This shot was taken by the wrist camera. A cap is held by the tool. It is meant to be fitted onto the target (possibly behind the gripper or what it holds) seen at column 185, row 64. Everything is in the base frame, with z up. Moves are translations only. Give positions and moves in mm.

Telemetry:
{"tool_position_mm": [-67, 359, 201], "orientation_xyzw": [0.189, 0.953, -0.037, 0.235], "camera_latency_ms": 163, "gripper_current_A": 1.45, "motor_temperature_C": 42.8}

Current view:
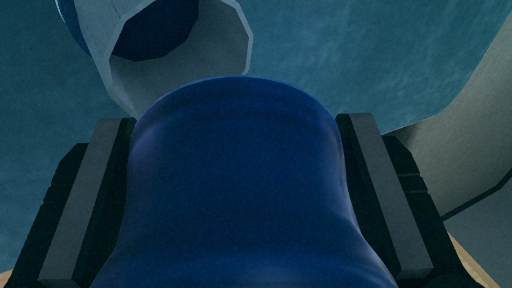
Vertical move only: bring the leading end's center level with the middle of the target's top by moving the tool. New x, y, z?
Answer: [-67, 359, 172]

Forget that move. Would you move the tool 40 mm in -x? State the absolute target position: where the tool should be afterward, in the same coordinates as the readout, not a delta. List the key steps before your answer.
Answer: Now at [-67, 359, 201]
Move by [-40, 0, 0]
x: -67 - 40 = -107
y: 359 + 0 = 359
z: 201 + 0 = 201
So: [-107, 359, 201]
